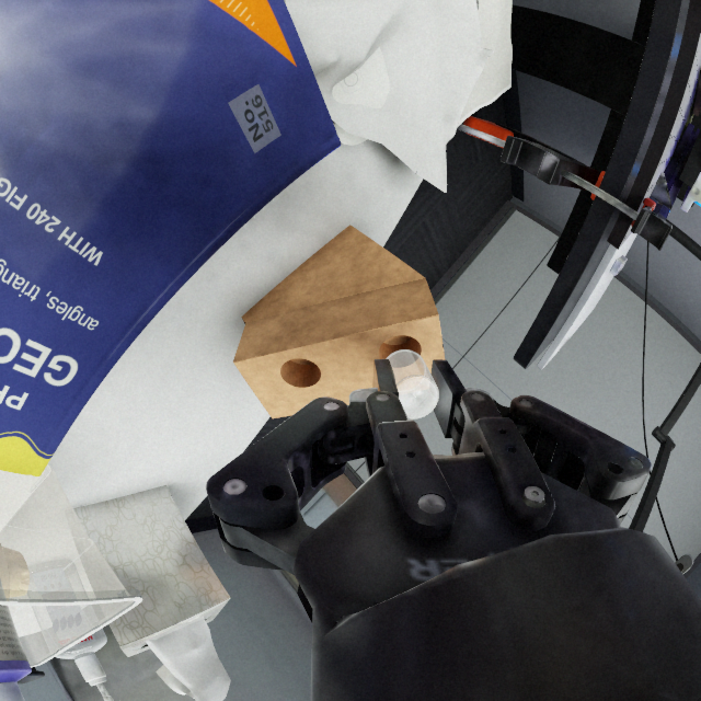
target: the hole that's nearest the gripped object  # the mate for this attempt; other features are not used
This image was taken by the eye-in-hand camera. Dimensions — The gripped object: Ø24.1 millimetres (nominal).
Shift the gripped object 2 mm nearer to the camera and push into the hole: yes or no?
No. That move goes the wrong way. Tilt the gripped object's back end 5 degrees to the left and 24 degrees further from the camera, pivoting on its leading end. Move the gripped object 2 mm further from the camera. Then guide it straight in.

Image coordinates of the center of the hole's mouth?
(400, 352)

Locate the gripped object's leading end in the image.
(403, 371)

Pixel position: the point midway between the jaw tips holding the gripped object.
(408, 377)

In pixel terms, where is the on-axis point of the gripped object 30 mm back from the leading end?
(413, 393)

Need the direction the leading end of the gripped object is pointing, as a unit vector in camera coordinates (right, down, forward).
[-0.01, -0.29, 0.96]

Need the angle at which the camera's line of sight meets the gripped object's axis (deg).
22 degrees

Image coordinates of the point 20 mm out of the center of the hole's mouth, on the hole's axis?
(404, 377)

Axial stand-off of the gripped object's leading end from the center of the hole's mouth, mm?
17 mm

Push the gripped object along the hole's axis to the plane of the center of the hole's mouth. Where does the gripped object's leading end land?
(400, 349)

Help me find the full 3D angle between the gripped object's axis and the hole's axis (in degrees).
25 degrees
